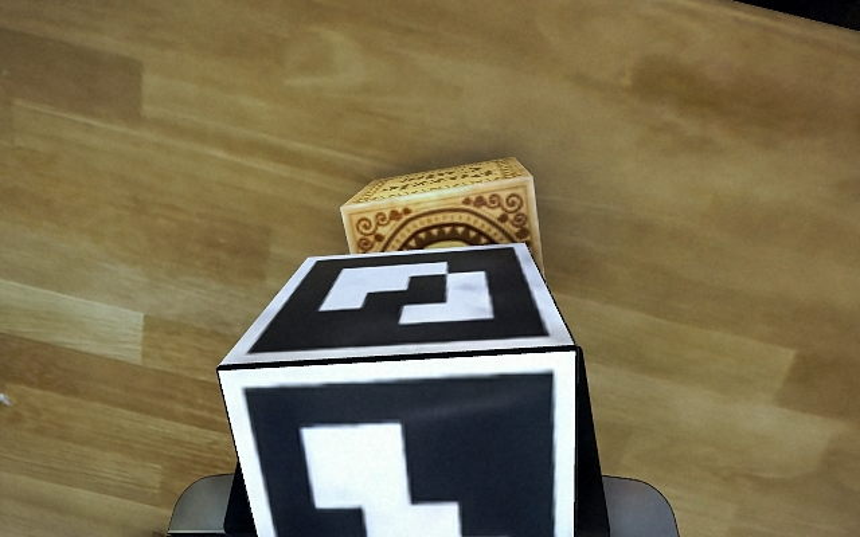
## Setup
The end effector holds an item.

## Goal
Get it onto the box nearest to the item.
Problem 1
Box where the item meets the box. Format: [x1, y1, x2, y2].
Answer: [200, 20, 660, 480]
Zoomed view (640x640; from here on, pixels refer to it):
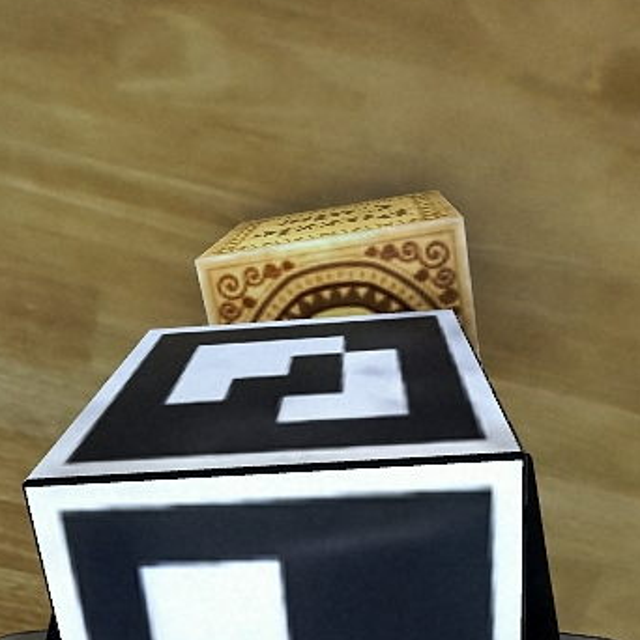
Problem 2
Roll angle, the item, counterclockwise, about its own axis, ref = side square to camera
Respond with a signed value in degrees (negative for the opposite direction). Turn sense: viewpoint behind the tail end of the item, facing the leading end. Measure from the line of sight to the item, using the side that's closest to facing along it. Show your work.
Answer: Across its leading end, its midline runs from x=169, y=464 to x=458, y=448
Square to the camera, that would run from x=168, y=443 to x=456, y=470
So it's rolled about 10° counterclockwise
=> 10
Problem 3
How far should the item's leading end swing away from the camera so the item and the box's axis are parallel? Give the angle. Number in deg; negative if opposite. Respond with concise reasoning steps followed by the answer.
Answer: If it were straight, the item would be seen about 26° from end-on
It's seen about 28° from end-on
Its tail end leans 28 - 26 = 2° farther from the camera, so its leading end points closer to the camera
=> 2
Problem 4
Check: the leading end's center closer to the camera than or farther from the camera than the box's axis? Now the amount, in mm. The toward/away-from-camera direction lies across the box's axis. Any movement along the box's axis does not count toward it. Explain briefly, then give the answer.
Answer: Leading end at x=312, y=456, box at x=348, y=366
Gap along the axis ≈ 26.2 mm
Pushed straight on, it lands at x=321, y=405
Its miss has a component of 41.8 px farther from the camera
Scale that way ≈ 4.19 px/mm
Offset = 41.8 / 4.19 = 10.0 mm
=> 10.0 mm farther
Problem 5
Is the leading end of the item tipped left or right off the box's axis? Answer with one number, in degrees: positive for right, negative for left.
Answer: -2
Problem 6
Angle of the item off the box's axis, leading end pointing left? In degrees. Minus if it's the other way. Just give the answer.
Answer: 2
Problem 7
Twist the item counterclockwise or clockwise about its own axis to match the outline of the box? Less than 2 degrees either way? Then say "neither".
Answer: counterclockwise
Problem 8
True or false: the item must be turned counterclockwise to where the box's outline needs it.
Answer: True
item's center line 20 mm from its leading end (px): x=307, y=513
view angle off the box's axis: 19 degrees
